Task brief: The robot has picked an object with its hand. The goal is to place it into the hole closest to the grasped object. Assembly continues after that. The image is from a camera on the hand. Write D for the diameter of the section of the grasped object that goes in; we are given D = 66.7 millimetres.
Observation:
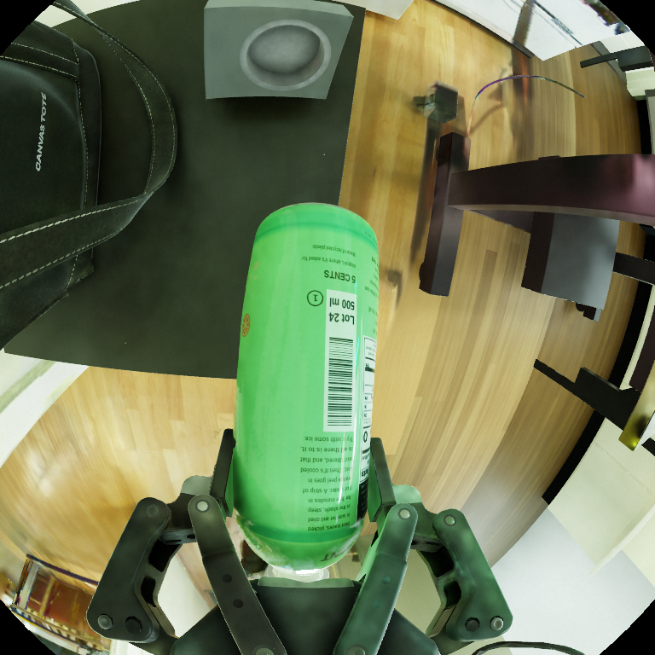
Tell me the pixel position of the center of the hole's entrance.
(285, 56)
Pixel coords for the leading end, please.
(317, 232)
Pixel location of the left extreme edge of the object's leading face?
(265, 233)
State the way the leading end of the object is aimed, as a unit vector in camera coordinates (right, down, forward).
[0.05, -0.97, 0.22]
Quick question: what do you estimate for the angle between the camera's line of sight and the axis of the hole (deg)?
26°
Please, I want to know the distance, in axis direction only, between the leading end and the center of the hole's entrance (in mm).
187.9 mm
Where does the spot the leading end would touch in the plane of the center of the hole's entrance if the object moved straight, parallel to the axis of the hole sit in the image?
(286, 69)
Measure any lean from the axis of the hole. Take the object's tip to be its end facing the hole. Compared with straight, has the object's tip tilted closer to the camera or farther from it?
Farther from the camera.
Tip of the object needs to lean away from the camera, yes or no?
No
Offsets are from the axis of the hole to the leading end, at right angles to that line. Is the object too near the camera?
No
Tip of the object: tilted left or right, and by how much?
Right by 13°
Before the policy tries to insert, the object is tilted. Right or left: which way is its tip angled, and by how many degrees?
Right, 13 degrees
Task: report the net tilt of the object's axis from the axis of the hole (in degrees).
13°
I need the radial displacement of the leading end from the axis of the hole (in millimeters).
14.6 mm
